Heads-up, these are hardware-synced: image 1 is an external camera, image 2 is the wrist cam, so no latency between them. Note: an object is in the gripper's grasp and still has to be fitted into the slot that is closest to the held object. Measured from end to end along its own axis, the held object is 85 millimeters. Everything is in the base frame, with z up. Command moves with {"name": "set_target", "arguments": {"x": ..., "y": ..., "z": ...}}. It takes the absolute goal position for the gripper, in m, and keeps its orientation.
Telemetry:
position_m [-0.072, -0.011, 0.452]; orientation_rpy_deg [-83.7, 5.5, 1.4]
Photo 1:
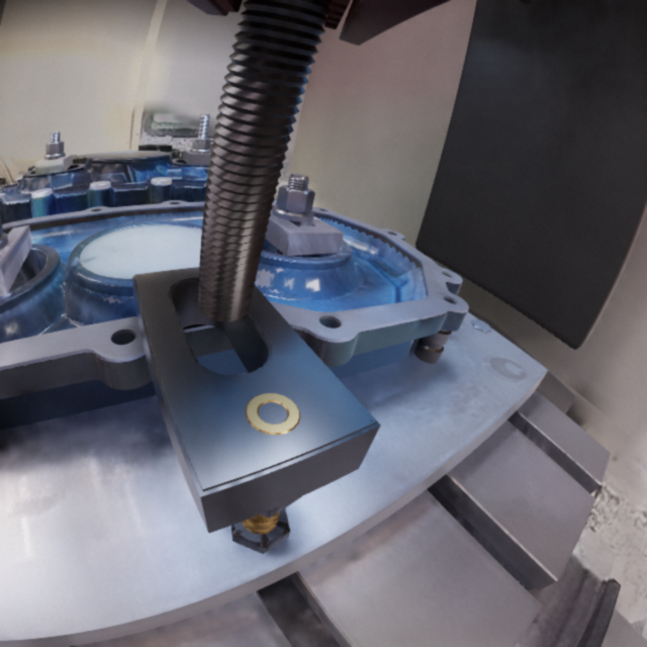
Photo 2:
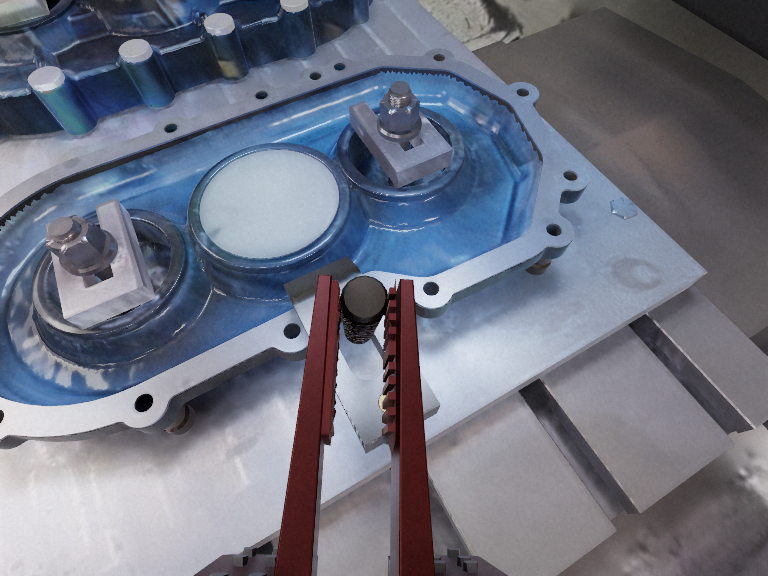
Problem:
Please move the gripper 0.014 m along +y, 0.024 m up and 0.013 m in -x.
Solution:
{"name": "set_target", "arguments": {"x": -0.085, "y": 0.003, "z": 0.476}}
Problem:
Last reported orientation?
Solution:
[-83.7, 5.5, 1.4]
